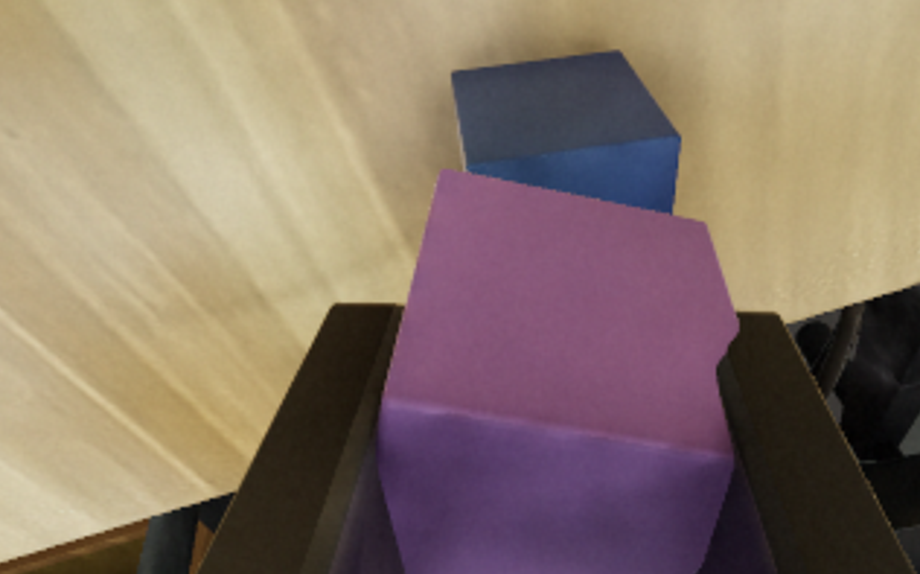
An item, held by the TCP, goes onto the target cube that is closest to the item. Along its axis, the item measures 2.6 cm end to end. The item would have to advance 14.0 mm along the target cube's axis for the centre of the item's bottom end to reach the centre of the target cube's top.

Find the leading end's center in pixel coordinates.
x=543, y=289
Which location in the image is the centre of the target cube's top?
x=577, y=235
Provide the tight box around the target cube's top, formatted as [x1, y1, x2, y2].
[465, 134, 685, 320]
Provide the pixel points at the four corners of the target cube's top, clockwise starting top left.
x=465, y=164, x=685, y=134, x=666, y=291, x=485, y=320
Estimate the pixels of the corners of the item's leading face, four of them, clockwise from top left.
x=440, y=163, x=709, y=219, x=623, y=386, x=407, y=348
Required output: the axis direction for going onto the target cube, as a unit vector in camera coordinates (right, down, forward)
[-0.16, -0.60, 0.78]
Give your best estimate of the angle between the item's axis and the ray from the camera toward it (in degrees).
44 degrees
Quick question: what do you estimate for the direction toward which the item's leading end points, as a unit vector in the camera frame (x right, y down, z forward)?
[0.04, -0.60, 0.80]
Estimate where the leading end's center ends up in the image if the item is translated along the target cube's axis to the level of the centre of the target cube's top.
x=521, y=209
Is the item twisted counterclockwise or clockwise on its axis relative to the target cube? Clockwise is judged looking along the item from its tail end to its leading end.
Clockwise
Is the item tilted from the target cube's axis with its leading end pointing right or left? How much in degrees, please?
Right, 11 degrees
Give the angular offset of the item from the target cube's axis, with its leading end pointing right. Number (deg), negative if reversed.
11
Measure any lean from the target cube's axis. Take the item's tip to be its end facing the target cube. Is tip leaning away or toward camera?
away
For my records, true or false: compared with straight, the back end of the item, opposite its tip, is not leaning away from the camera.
True
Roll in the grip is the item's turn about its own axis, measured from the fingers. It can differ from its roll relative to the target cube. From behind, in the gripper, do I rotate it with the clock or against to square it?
against
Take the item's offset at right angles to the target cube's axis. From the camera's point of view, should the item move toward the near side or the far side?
Toward the far side.
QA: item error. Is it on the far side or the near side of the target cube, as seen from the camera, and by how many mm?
Near side, 7 mm
